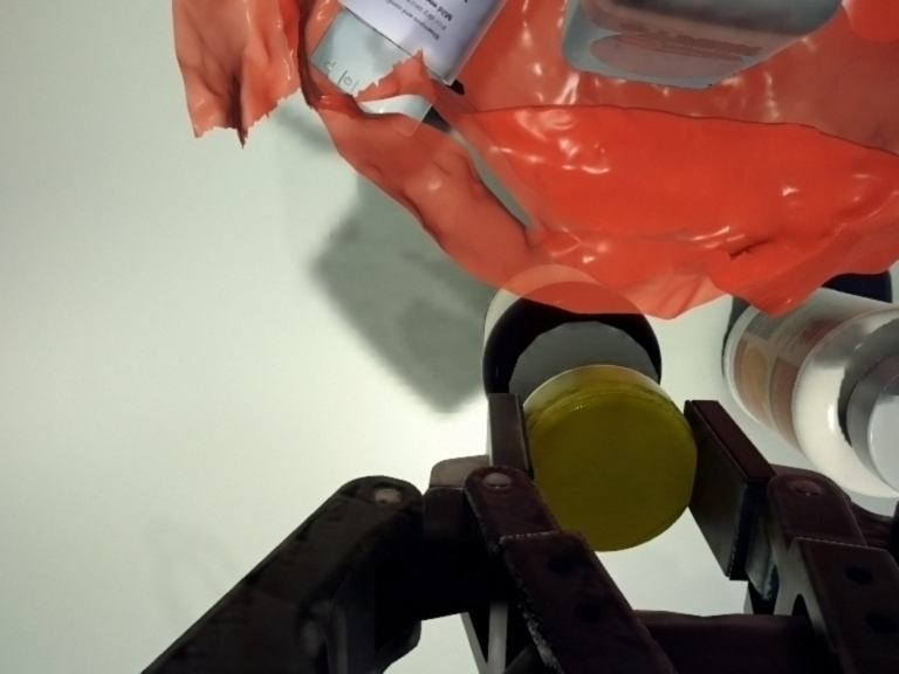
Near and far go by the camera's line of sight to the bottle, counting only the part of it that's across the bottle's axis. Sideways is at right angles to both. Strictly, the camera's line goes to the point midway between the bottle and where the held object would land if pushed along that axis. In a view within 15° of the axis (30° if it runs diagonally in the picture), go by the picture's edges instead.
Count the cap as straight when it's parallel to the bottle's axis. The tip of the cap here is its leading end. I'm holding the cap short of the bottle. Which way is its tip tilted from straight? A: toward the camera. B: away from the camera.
A
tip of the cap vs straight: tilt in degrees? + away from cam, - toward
-11°
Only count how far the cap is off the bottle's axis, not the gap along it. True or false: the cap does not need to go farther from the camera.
True
